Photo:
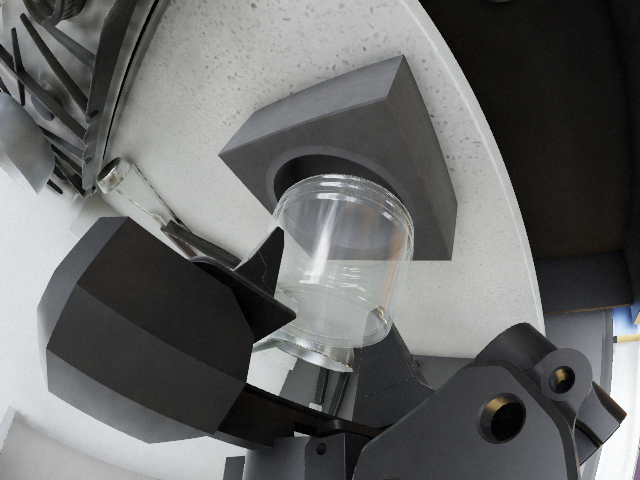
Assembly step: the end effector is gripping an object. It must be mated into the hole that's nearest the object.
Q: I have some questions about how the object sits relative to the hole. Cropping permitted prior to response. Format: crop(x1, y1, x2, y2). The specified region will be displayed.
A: crop(230, 60, 540, 370)
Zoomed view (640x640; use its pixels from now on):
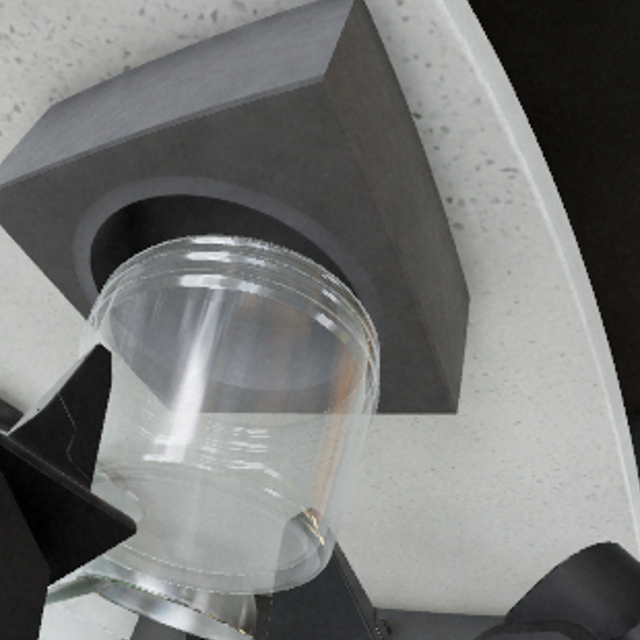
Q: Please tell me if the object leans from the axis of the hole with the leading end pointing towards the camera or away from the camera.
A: away
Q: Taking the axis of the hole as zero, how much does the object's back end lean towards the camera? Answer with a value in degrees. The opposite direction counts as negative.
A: +9
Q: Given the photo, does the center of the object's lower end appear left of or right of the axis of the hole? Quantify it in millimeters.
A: right, 8 mm
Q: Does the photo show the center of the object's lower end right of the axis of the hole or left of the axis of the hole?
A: right
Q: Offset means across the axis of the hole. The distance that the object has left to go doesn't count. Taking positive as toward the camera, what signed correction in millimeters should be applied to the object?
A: +4 mm
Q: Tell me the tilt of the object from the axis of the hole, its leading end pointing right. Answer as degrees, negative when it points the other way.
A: -5
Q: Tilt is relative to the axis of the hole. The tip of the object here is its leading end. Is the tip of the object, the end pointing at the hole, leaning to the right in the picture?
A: No
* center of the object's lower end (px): (235, 345)
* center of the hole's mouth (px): (221, 307)
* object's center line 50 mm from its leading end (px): (198, 494)
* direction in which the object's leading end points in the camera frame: [0.23, -0.75, 0.62]
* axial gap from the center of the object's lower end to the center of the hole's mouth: 8 mm
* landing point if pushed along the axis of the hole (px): (244, 324)
